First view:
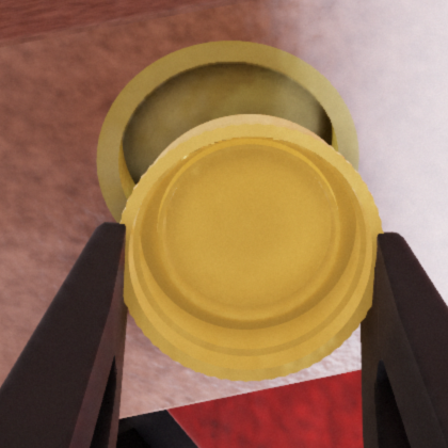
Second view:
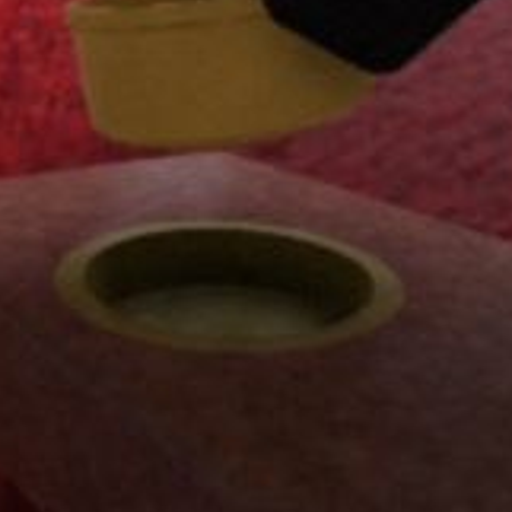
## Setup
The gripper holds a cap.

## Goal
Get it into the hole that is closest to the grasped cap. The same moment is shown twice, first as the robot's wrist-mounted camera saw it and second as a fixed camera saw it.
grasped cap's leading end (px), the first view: (248, 224)

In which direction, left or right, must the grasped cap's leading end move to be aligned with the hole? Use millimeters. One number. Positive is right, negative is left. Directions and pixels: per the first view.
-2.0

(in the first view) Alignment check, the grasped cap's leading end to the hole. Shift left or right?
left

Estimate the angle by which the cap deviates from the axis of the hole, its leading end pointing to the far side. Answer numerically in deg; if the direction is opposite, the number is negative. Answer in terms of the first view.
+14

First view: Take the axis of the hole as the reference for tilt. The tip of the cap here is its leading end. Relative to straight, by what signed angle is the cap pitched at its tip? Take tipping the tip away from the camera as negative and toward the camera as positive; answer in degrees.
-14°
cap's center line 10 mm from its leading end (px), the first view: (251, 247)

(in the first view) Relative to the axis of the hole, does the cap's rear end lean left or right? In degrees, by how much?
0°
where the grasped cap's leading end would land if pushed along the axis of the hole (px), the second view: (219, 266)
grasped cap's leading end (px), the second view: (231, 103)
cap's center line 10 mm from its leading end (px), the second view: (222, 9)
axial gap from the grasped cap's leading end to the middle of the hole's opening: 18.1 mm
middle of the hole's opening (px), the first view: (230, 163)
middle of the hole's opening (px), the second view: (229, 272)
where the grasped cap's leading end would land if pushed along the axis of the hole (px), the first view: (243, 162)
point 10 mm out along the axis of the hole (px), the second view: (235, 183)
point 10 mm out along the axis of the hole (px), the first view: (232, 196)

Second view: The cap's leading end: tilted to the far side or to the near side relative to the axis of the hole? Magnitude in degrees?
far side, 8°

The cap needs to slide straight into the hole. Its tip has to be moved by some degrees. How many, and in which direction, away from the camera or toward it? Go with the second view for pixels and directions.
8 degrees, toward the camera.
